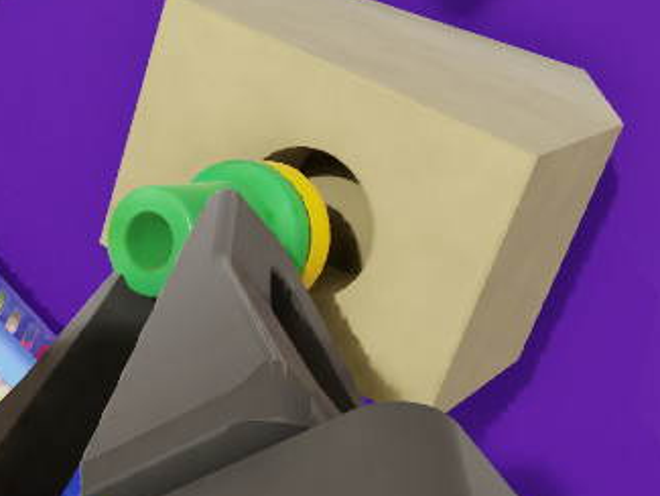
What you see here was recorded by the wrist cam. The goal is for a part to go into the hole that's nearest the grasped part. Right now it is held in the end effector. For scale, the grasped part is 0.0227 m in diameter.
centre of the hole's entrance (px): (303, 223)
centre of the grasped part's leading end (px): (268, 233)
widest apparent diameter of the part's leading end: 143 px
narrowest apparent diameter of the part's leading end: 122 px
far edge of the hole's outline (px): (242, 244)
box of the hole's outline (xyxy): [237, 146, 373, 298]
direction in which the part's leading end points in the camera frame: [0.58, -0.07, 0.81]
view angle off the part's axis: 31°
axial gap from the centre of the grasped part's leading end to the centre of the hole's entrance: 6.9 mm
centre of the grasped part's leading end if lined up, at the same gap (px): (282, 230)
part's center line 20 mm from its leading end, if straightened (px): (197, 257)
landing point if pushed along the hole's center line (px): (289, 225)
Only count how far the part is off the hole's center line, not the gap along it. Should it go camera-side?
Yes.
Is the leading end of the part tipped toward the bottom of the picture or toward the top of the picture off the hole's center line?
down
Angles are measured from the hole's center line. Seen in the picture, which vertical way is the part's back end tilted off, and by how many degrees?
Up, 8°
